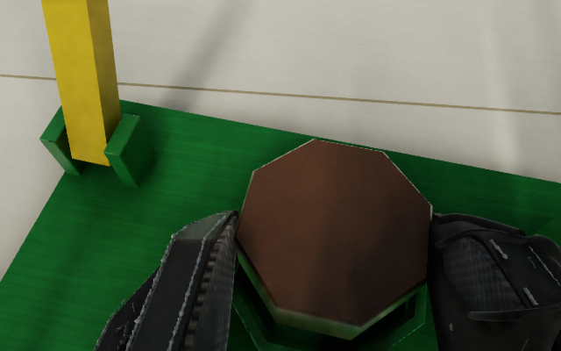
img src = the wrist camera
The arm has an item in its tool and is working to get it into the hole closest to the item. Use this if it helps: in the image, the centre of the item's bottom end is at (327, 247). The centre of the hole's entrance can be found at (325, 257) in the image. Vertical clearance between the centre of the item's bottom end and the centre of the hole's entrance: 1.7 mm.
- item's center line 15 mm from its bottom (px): (333, 225)
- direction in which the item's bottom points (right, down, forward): [0.00, 0.50, 0.87]
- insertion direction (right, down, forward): [-0.01, 0.52, 0.86]
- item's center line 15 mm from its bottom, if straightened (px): (334, 224)
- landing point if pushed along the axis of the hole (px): (327, 250)
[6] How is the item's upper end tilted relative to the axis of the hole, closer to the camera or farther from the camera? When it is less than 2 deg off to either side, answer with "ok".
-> ok
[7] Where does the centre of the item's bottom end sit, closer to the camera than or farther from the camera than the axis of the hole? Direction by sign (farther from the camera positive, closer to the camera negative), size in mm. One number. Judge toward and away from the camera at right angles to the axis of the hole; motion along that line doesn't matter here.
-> +2
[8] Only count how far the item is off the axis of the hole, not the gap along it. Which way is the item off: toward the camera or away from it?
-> Away from the camera, 2 mm.
